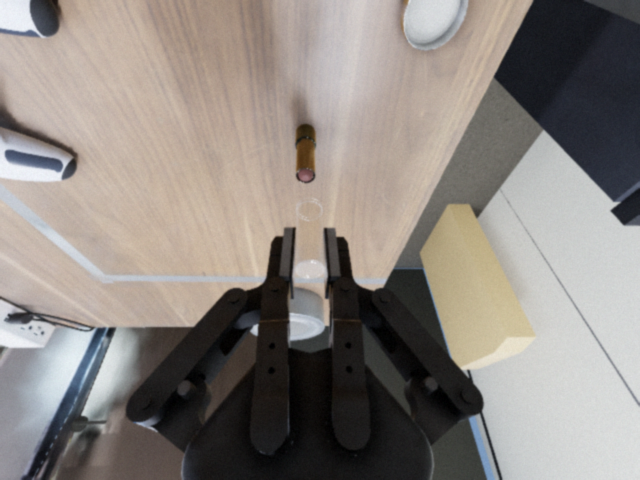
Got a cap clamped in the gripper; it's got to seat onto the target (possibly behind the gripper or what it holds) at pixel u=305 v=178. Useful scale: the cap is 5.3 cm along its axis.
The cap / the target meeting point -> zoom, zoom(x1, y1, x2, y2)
zoom(260, 140, 360, 240)
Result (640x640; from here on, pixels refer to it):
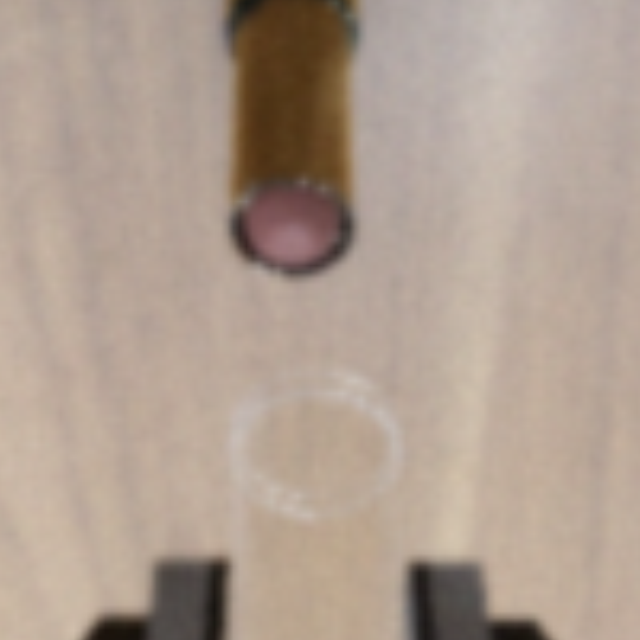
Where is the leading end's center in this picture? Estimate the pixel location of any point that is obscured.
(314,436)
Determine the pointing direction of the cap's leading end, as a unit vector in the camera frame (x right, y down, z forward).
[-0.03, -0.74, 0.67]
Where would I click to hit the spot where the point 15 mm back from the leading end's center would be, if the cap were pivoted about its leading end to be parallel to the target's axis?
(315,541)
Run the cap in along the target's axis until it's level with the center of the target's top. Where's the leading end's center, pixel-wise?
(312,245)
